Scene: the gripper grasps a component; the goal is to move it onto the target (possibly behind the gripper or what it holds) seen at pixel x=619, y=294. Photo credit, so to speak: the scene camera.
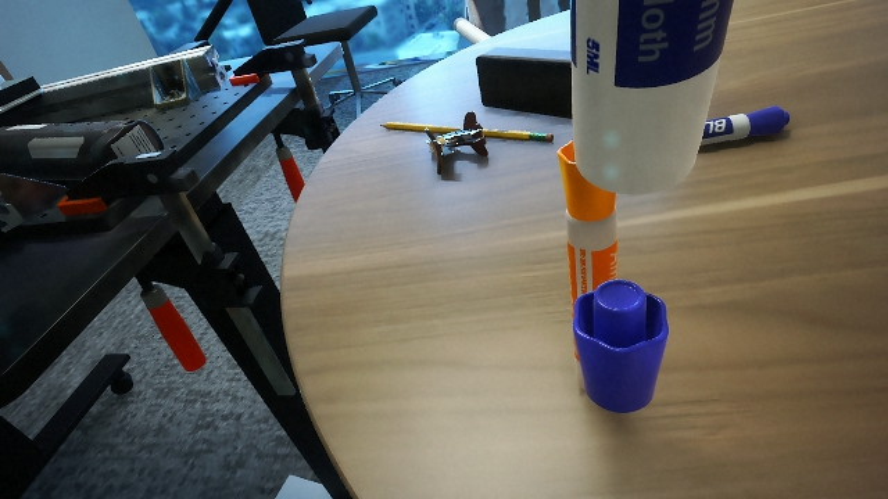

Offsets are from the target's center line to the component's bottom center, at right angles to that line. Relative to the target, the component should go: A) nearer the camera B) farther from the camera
B
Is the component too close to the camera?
Yes.
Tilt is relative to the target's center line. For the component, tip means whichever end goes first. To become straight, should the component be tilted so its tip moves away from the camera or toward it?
It should be tilted so its tip moves toward the camera.
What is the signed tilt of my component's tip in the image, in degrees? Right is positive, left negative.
-2.8°
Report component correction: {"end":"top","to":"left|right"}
{"end":"top","to":"left"}
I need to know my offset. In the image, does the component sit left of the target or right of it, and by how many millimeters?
Right of it, 1.8 mm
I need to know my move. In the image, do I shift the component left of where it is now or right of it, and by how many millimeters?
Left of it, 1.8 mm
